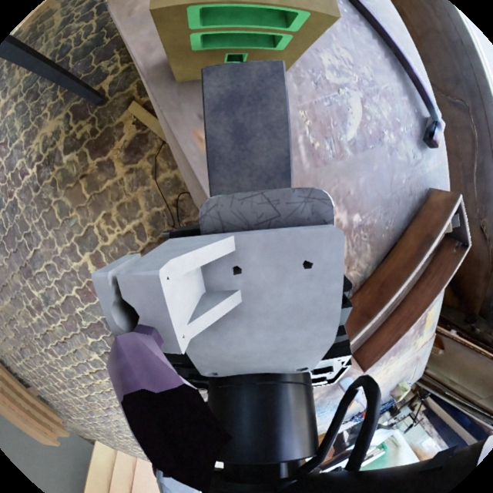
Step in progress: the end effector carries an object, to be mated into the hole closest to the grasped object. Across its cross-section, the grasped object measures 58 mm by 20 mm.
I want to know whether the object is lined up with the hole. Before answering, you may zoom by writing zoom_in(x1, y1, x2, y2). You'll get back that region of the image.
zoom_in(110, 0, 350, 240)
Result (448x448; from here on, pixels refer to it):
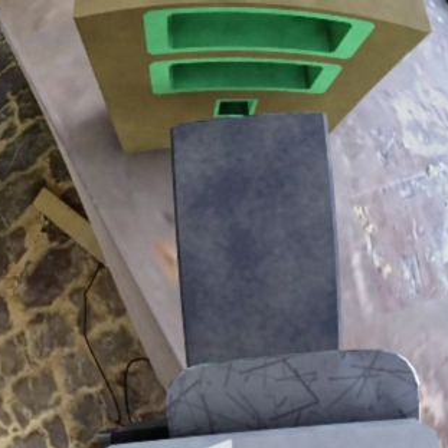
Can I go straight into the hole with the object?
No. Roll the object 13.8° clockwise, as seen from its tail end. Then push it straight in.
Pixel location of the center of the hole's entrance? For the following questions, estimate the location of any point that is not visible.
x=244, y=74
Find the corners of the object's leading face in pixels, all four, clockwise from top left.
x=169, y=124, x=326, y=109, x=322, y=130, x=181, y=142
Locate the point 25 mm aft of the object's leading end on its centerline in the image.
x=253, y=178
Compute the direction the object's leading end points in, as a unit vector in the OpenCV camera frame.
[-0.06, -0.93, -0.36]
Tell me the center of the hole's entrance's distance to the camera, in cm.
18.9 cm
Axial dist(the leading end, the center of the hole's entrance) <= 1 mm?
no
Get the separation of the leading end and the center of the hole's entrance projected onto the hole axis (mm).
25.2
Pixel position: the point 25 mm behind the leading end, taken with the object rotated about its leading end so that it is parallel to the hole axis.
x=254, y=178
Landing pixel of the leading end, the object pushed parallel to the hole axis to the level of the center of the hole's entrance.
x=244, y=75
